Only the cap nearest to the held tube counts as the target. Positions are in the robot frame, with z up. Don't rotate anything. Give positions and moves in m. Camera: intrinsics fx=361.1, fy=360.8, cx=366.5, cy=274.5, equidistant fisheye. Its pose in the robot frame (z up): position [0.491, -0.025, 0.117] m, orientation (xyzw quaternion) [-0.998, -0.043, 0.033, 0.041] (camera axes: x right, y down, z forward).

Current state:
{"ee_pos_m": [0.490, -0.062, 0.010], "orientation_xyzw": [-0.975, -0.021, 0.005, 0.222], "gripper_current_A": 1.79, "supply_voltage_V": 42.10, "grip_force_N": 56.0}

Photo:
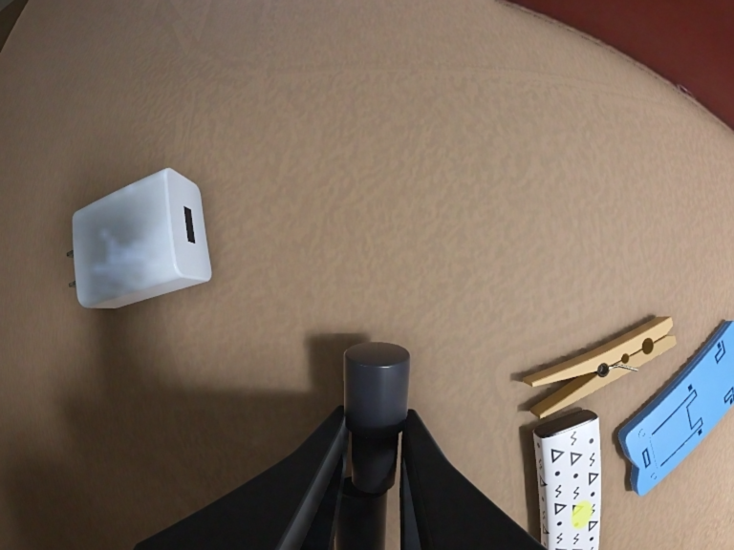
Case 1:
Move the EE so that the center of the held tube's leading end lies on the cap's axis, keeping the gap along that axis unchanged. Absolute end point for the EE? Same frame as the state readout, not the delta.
[0.486, -0.062, 0.007]
